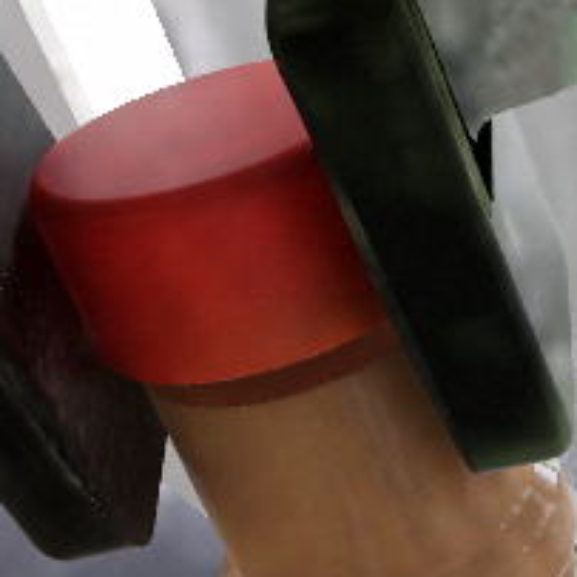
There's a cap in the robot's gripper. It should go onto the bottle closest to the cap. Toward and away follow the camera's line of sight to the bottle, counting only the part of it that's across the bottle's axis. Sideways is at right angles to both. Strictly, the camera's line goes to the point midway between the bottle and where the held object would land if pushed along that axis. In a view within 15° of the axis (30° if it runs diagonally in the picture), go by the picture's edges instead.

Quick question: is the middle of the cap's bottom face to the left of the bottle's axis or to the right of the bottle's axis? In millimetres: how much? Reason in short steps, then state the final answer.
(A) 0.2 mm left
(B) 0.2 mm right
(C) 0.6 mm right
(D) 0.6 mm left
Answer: Bottom at (277, 293), bottle at (294, 309)
Gap along the axis ≈ 1.5 mm
Pushed straight on, it lands at (285, 311)
Its miss has a component of 9.3 px left
Scale that way ≈ 14.84 px/mm
Offset = 9.3 / 14.84 = 0.6 mm
So: D
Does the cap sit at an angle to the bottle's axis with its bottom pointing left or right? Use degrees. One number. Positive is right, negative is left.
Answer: -3
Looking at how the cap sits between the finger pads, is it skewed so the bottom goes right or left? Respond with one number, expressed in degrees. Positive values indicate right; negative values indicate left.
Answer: -2
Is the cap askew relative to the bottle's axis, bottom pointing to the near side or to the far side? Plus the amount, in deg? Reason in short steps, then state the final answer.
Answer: If it were straight, the cap would be seen about 64° from end-on
It's seen about 69° from end-on
Its tail end leans 69 - 64 = 5° to the far side, so its bottom points to the near side
So: Near side, 5 degrees
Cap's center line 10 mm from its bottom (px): (226, 155)
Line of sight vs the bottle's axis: 63 degrees
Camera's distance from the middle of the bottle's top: 14.6 cm
